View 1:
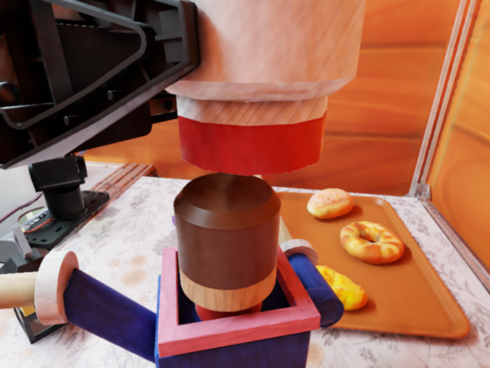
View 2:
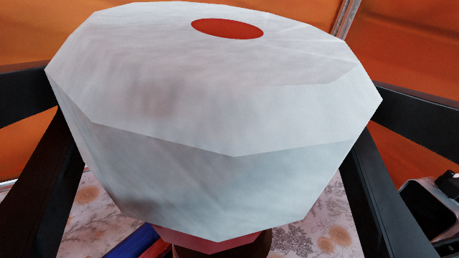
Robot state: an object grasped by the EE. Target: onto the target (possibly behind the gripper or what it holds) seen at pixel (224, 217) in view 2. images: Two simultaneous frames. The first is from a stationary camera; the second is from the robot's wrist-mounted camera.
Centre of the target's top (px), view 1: x=227, y=189
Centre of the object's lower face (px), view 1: x=250, y=149
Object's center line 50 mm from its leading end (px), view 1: x=252, y=10
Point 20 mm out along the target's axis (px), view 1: x=227, y=144
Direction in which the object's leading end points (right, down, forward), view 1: [0.00, 0.92, 0.40]
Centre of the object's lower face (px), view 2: x=211, y=180
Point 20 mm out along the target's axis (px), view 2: x=230, y=189
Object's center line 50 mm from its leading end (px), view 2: x=223, y=66
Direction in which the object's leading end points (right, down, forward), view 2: [-0.12, 0.78, 0.62]
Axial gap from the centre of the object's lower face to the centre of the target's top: 17 mm
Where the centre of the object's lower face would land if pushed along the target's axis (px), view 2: x=208, y=204
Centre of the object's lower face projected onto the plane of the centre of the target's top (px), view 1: x=249, y=187
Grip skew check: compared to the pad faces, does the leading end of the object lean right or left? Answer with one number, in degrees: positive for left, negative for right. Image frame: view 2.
1
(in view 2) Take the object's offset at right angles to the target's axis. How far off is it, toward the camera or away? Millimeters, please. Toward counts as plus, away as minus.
-5 mm
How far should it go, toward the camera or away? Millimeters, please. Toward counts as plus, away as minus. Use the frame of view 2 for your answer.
+5 mm
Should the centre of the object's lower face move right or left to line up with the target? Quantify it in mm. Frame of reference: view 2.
Right, 8 mm
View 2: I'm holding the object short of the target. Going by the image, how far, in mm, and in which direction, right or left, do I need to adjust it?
8 mm, right
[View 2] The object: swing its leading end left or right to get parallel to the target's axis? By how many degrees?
0°
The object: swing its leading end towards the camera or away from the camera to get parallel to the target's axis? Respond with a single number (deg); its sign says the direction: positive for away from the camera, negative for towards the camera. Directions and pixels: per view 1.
1
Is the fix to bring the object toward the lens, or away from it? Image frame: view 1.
Toward the lens, 2 mm.
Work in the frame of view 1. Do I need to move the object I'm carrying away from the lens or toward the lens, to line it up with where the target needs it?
I need to move it toward the lens.
